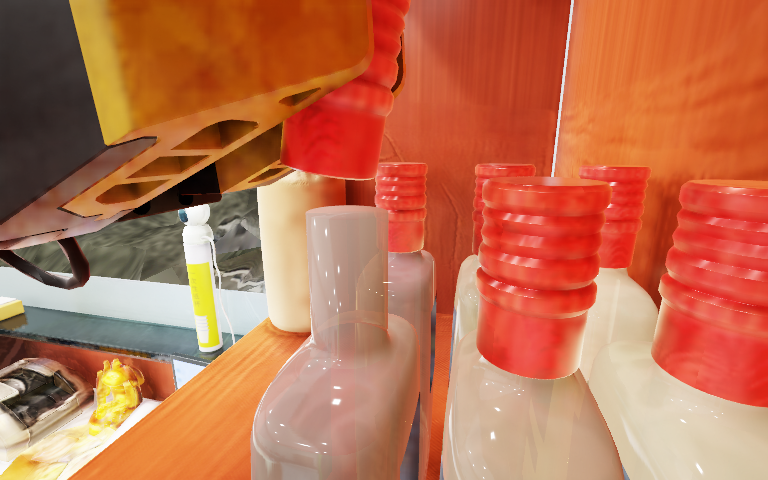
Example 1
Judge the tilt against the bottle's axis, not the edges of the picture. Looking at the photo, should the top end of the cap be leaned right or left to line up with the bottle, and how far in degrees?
Left, 10°
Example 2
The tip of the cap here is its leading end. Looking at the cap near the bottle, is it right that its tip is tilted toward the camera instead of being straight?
No
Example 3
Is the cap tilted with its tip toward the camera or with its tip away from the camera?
It's tilted 5° with its tip away from the camera.
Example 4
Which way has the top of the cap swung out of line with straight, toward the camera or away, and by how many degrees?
Toward the camera, 5°
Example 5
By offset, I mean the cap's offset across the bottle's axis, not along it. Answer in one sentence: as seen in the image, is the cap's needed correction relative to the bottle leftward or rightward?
Its needed correction is rightward.
